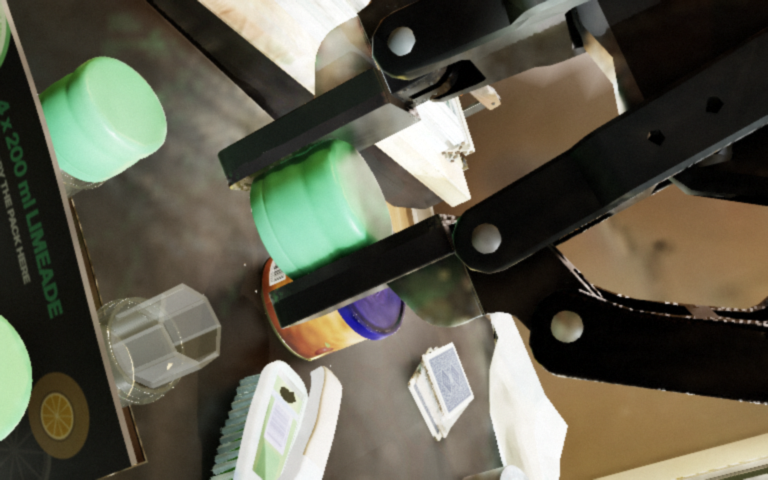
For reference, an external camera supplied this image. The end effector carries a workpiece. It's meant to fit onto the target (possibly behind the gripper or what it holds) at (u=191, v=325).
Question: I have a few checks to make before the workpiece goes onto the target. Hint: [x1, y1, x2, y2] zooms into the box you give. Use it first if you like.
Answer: [40, 50, 470, 480]
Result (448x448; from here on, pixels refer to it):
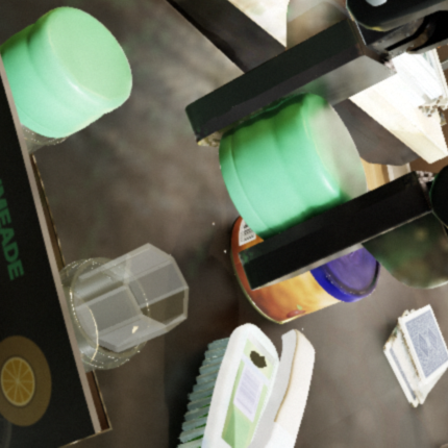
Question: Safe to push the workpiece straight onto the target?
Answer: Not yet. Swing the workpiece's back end 4 deg toward the camera, pivoting on its leading end. Shift the workpiece 10.1 mm down in the image and 2.5 mm away from the camera. Then push it straight on.
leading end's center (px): (257, 187)
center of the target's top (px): (157, 286)
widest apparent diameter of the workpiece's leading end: 129 px
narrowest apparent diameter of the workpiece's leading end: 54 px
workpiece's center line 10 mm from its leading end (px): (300, 166)
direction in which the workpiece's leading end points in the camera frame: [-0.87, 0.38, 0.30]
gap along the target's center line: 34.2 mm
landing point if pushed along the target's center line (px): (130, 248)
